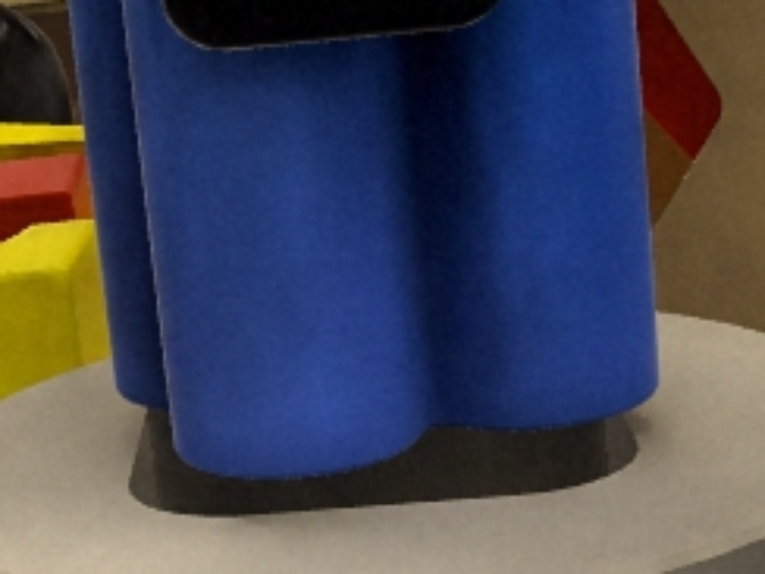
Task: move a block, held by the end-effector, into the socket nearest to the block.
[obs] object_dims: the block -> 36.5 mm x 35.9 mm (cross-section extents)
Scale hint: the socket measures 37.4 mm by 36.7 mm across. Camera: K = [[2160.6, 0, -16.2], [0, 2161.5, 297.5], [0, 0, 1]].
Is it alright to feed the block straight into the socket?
Not yet. Roll the block 19 degrees clockwise, as seen from its rear end. Then push it straight in.
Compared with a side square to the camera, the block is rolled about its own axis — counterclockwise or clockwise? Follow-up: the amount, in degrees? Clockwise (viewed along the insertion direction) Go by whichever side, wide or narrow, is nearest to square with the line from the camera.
counterclockwise, 19 degrees
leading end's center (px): (373, 385)
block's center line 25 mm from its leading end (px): (341, 68)
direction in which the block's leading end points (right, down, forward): [0.14, 0.96, 0.24]
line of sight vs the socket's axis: 72 degrees
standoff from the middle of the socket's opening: 3 mm
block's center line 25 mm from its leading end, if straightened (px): (341, 67)
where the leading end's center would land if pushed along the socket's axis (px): (377, 425)
